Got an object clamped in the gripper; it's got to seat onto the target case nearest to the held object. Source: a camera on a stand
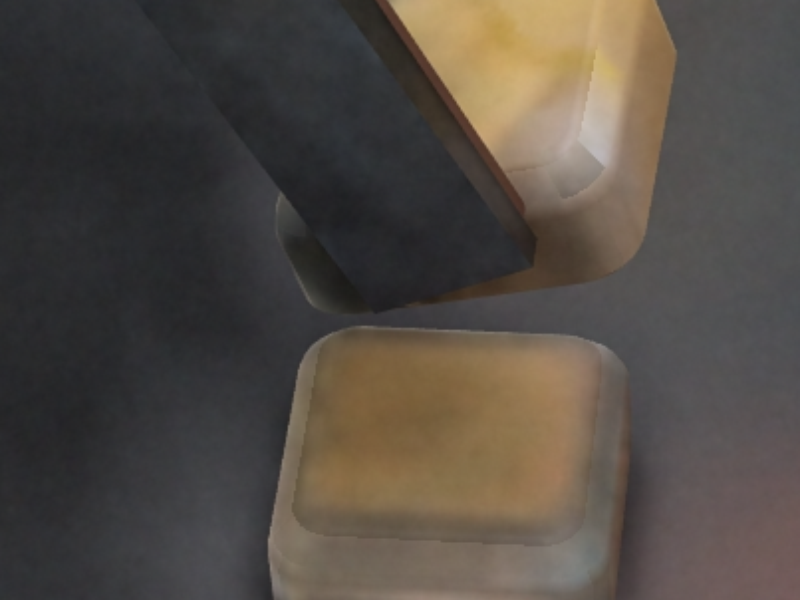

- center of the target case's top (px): (448, 431)
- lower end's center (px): (495, 177)
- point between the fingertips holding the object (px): (476, 113)
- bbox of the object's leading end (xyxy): [300, 31, 685, 327]
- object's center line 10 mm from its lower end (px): (461, 101)
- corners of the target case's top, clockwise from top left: (317, 318), (613, 330), (585, 551), (277, 536)
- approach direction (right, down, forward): [0.05, 0.72, 0.69]
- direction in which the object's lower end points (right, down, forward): [0.32, 0.70, 0.63]
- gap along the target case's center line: 35 mm
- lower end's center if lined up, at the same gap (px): (427, 176)
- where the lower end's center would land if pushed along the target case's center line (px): (512, 433)

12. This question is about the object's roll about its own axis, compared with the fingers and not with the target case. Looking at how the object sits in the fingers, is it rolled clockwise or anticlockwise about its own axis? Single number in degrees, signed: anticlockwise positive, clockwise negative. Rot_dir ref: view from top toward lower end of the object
-2

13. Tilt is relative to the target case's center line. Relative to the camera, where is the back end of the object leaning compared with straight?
Away from the camera

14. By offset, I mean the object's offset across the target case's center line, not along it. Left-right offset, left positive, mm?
-6 mm

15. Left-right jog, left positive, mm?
6 mm

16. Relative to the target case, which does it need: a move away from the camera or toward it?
away

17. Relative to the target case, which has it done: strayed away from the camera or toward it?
toward

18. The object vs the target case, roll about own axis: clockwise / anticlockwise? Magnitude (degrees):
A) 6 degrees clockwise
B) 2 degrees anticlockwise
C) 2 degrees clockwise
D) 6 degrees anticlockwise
C

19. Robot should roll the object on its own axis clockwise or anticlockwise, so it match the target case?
anticlockwise

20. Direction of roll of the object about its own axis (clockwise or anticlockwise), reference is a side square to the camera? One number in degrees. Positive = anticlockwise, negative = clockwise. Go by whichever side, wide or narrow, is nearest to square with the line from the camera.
-24
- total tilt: 16 degrees
